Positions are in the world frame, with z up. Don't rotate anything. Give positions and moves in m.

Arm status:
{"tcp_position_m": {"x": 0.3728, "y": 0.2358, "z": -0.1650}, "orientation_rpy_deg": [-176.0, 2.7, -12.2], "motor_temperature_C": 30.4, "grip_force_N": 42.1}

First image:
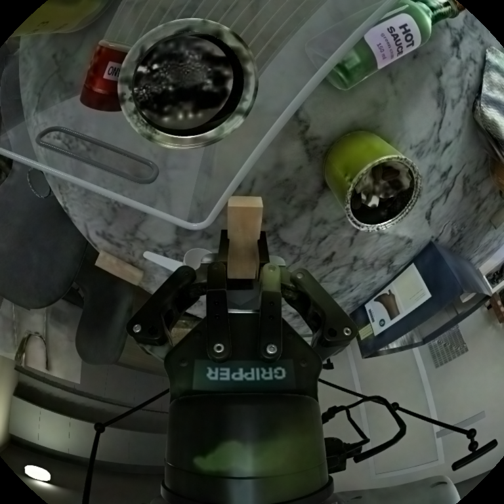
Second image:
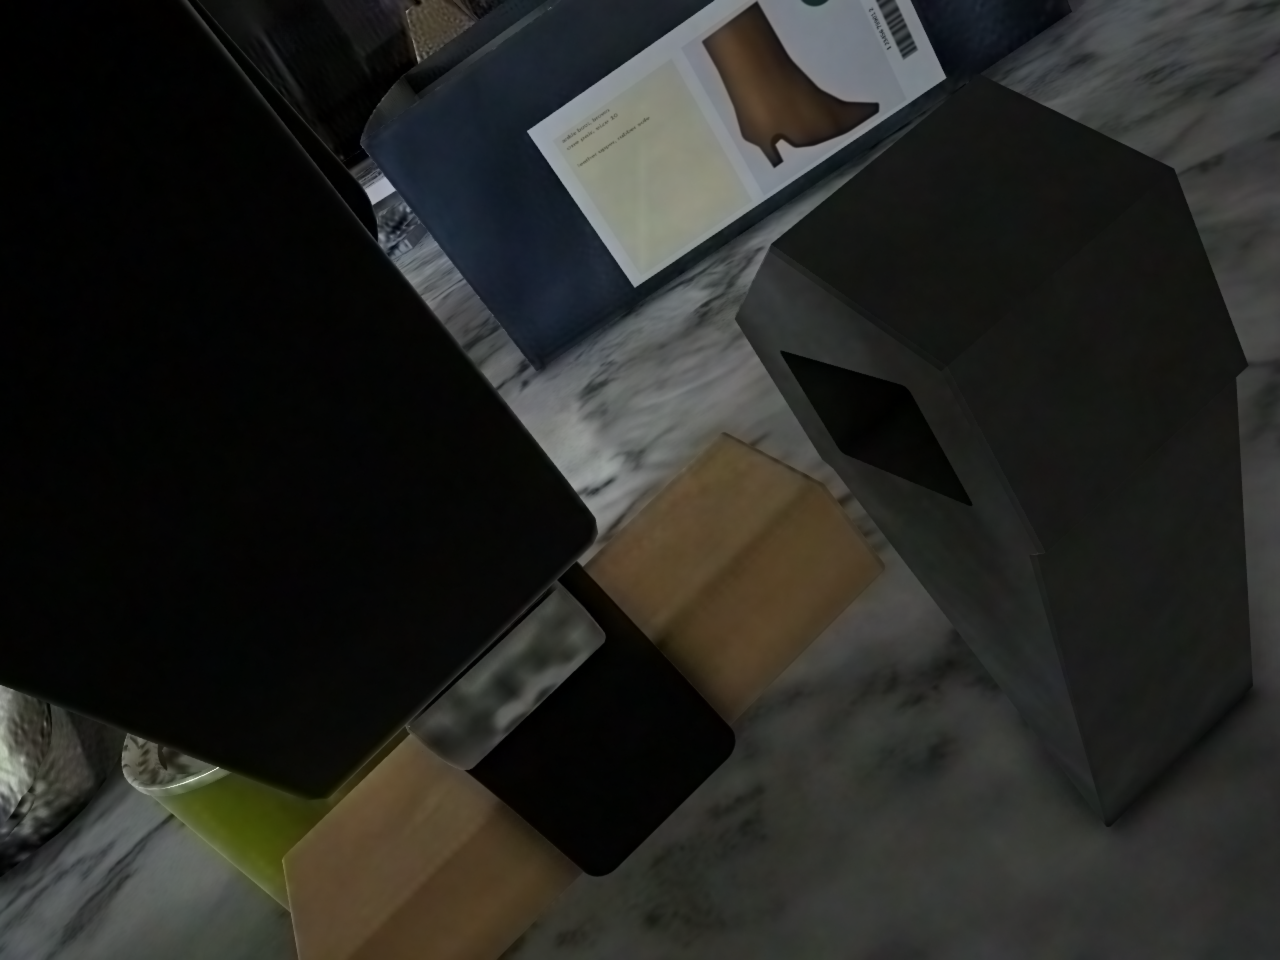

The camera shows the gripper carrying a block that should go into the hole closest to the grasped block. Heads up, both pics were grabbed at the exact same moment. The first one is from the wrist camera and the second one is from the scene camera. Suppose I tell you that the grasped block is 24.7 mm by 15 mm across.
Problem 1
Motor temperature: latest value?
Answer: 30.4 C
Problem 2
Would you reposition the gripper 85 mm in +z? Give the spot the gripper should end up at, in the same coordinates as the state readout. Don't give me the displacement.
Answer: {"x": 0.3728, "y": 0.2358, "z": -0.0800}
